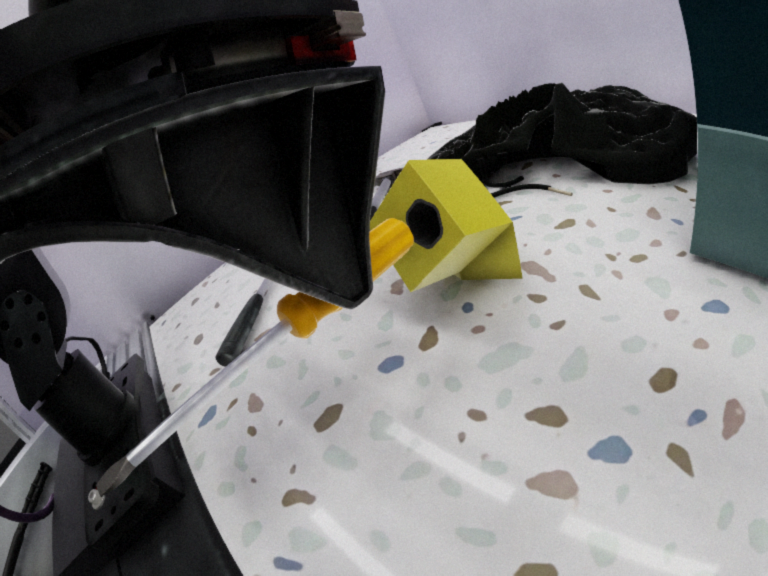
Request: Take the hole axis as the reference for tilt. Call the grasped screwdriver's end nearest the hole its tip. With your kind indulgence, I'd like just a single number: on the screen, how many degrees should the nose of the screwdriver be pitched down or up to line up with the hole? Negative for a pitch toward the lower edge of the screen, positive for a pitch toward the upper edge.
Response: -18°
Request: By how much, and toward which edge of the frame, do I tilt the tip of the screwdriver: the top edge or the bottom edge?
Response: 18° toward the bottom edge
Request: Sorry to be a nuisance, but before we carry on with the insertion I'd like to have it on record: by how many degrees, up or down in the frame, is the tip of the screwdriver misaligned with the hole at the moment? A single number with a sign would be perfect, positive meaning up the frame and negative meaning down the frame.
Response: +18°
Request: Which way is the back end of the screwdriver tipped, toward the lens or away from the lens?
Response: Toward the lens
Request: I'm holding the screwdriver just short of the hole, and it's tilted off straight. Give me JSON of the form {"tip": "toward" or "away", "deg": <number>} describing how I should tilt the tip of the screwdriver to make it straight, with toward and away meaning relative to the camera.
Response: {"tip": "toward", "deg": 3}
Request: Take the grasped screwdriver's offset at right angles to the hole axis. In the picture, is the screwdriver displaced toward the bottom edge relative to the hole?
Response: Yes
